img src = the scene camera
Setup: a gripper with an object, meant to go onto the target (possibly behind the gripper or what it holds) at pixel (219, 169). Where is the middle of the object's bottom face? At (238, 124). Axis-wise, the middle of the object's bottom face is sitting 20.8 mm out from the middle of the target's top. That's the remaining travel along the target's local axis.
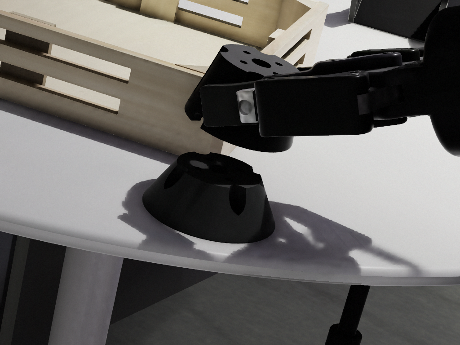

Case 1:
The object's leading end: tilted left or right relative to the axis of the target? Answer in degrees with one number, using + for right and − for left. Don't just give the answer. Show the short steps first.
Leading end at (238, 124)
30 mm back along its center line: (256, 75)
If it were straight, that would be at (251, 73)
The difference has a component of 5.7 px right
At about 1.86 px/mm, that's 5.7 / 1.86 = 3.1 mm
Its upper end leans asin(3.1 / 30) = 6° that way, so its leading end points left
Final answer: -6
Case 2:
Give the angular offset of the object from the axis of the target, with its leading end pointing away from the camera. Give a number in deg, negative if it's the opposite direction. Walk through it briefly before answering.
If it were straight, the object would be seen about 71° from end-on
It's seen about 70° from end-on
Its upper end leans 71 - 70 = 1° closer to the camera, so its leading end points farther from the camera
Final answer: 1
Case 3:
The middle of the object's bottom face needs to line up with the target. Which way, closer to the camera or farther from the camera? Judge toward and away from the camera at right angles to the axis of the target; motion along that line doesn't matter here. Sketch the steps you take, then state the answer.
Leading end at (238, 124), target at (219, 169)
Gap along the axis ≈ 20.8 mm
Pushed straight on, it lands at (230, 159)
Its miss has a component of 12.6 px farther from the camera
Scale that way ≈ 0.65 px/mm
Offset = 12.6 / 0.65 = 19.4 mm
Final answer: Closer
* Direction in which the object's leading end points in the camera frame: [-0.32, 0.86, 0.39]
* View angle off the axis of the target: 69°
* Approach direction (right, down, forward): [-0.23, 0.90, 0.36]
